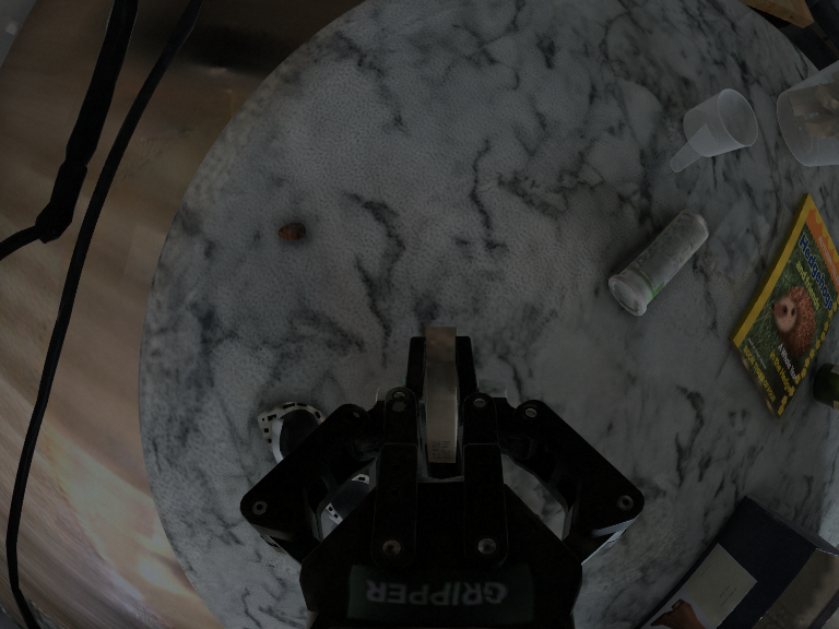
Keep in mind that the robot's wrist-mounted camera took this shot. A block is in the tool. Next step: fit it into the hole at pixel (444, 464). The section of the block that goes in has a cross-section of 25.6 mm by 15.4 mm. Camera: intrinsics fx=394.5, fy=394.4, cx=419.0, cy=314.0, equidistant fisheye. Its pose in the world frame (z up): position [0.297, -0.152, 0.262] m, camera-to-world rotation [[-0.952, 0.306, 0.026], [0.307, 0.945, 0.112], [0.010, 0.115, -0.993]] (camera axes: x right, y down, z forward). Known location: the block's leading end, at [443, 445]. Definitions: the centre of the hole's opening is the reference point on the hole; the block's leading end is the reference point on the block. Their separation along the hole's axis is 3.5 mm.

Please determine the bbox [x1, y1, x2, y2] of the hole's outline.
[427, 443, 462, 485]
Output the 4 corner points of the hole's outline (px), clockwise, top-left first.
[427, 447], [455, 443], [462, 482], [432, 485]
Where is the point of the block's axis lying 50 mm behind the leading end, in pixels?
[438, 384]
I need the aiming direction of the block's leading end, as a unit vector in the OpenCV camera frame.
[0.09, 0.82, 0.56]
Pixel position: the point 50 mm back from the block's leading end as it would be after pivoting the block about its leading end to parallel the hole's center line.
[438, 385]
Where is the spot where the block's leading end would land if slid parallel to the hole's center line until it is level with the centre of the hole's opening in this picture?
[443, 448]
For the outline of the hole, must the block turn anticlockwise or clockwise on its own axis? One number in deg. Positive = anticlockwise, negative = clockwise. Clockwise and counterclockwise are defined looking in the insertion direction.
10
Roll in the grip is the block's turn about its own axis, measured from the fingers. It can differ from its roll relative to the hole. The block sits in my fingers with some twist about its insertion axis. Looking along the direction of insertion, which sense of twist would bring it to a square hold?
Counterclockwise
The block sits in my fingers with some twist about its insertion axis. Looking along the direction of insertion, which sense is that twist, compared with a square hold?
Clockwise
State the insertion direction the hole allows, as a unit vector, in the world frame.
[0.18, 0.86, -0.48]
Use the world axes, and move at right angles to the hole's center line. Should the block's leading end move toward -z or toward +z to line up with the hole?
+z
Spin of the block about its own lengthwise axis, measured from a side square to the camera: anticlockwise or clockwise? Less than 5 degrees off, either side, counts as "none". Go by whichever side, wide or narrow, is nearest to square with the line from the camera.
clockwise
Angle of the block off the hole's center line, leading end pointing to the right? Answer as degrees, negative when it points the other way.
0
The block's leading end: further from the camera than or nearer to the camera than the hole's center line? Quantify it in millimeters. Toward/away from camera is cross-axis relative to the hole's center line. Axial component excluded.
further, 10.7 mm
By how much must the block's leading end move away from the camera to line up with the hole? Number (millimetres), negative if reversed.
-10.7
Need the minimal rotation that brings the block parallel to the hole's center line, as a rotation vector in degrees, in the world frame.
[-1, 0, 0]
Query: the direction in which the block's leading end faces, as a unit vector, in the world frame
[0.18, 0.87, -0.47]
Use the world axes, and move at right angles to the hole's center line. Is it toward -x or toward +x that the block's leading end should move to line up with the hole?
+x
